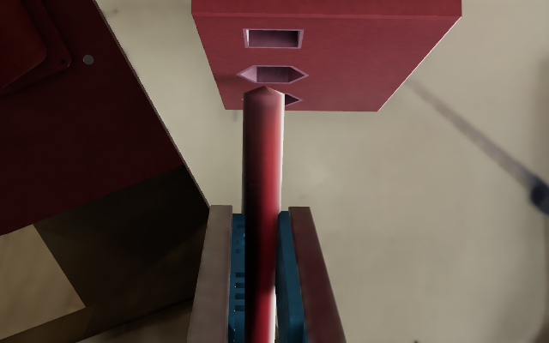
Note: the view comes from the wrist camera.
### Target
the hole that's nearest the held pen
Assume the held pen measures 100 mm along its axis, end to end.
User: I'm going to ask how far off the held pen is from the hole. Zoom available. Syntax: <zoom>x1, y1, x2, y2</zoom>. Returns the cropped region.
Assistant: <zoom>170, 50, 380, 260</zoom>
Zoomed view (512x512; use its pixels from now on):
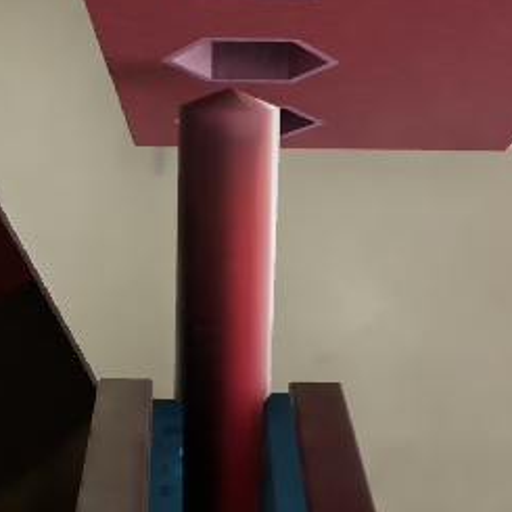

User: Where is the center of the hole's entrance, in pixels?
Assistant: (250, 61)

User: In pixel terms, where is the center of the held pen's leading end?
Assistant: (229, 87)

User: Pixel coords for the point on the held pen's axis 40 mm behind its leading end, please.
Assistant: (221, 450)

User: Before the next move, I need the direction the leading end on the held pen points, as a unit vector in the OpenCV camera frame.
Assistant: [0.03, -0.96, -0.28]

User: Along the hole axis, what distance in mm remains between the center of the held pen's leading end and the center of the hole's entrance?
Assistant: 2.8 mm

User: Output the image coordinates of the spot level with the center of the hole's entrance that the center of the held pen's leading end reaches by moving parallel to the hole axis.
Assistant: (230, 60)

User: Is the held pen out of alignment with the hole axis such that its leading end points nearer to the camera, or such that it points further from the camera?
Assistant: Nearer

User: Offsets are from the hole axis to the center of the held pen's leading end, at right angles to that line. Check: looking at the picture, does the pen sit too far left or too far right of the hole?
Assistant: Too far left

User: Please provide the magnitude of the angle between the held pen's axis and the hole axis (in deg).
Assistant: 22°
